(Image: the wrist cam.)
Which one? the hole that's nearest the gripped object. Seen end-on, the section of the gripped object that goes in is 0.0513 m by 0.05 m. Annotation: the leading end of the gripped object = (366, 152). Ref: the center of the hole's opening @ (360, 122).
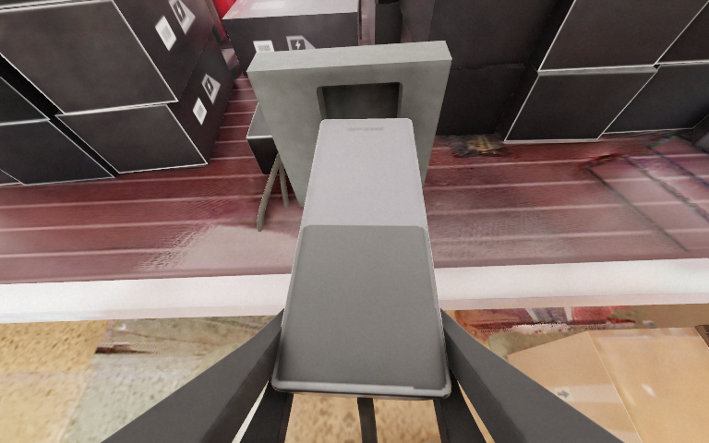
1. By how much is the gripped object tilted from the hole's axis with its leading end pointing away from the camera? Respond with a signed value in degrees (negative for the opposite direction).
1
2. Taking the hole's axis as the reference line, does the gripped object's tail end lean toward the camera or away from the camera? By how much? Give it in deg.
Toward, 1°
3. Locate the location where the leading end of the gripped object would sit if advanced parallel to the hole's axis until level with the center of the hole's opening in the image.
(366, 127)
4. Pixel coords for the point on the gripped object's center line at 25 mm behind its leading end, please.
(365, 180)
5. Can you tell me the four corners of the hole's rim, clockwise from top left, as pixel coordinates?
(315, 86), (403, 81), (397, 150), (328, 152)
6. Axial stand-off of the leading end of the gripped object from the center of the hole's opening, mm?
25.2 mm
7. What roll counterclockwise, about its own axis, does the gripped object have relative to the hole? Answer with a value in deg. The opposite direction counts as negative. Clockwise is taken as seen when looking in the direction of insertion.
-2
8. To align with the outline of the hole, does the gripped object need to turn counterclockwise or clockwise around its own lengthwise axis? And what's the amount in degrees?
Counterclockwise, 2°
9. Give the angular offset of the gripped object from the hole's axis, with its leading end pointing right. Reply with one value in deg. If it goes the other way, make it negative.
1
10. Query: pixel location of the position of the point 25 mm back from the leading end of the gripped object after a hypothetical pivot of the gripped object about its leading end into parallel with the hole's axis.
(365, 181)
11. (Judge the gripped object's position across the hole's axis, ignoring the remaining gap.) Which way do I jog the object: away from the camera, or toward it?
toward
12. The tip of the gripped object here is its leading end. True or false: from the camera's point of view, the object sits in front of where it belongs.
False
